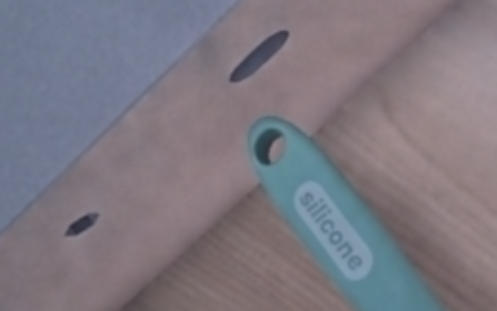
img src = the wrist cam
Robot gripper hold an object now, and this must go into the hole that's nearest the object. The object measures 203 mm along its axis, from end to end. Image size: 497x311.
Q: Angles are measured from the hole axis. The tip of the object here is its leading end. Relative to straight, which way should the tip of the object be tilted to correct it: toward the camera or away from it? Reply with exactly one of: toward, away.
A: toward

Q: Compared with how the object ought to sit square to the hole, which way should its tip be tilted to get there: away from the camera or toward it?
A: Toward it

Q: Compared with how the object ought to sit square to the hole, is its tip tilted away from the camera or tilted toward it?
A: Away from the camera

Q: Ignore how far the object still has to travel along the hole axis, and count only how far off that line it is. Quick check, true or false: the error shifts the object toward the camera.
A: False

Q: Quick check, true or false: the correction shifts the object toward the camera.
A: True

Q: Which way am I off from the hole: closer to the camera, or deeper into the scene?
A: Deeper into the scene.

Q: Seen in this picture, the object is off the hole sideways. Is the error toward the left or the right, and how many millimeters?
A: Toward the left, 8.7 mm

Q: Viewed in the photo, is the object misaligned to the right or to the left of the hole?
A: Left
